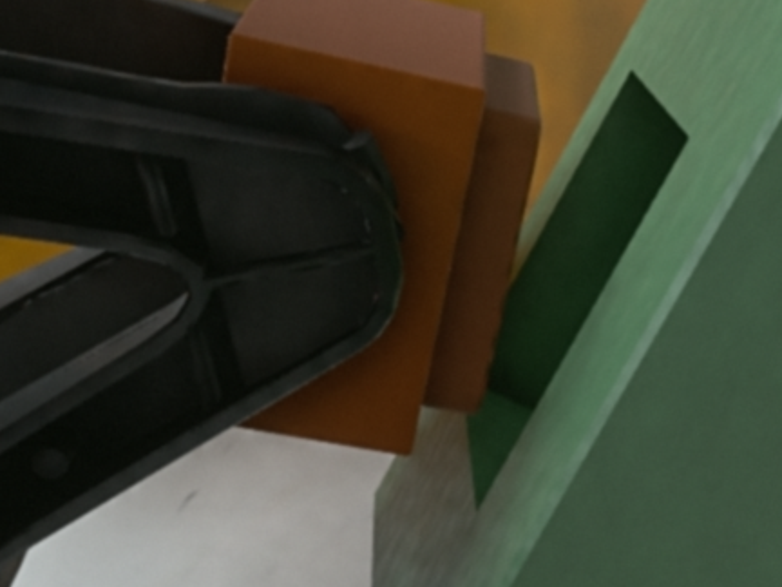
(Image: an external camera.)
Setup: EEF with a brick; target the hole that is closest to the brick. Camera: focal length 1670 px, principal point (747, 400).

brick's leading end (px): (506, 233)
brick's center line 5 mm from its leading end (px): (451, 222)
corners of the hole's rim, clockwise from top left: (631, 68), (689, 137), (476, 513), (461, 375)
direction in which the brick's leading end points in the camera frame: [0.96, 0.18, 0.23]
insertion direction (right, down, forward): [0.84, 0.43, 0.33]
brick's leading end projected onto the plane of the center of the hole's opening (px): (550, 256)
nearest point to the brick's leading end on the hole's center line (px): (514, 248)

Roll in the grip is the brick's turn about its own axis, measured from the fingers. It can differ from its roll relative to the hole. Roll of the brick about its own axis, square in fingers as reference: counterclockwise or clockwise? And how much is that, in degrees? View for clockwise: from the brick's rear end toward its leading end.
0.0°

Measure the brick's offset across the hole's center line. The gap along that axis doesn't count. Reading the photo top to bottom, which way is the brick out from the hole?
Toward the top

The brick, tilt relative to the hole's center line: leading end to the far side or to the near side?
near side

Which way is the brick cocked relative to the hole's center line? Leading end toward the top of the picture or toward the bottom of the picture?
up

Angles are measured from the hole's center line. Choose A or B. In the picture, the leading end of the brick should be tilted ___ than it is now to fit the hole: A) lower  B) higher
A

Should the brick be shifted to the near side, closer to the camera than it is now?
Yes

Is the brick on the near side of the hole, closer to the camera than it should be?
No

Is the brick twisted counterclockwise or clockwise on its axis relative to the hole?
clockwise
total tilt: 16.6°
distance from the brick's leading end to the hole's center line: 0.007 m
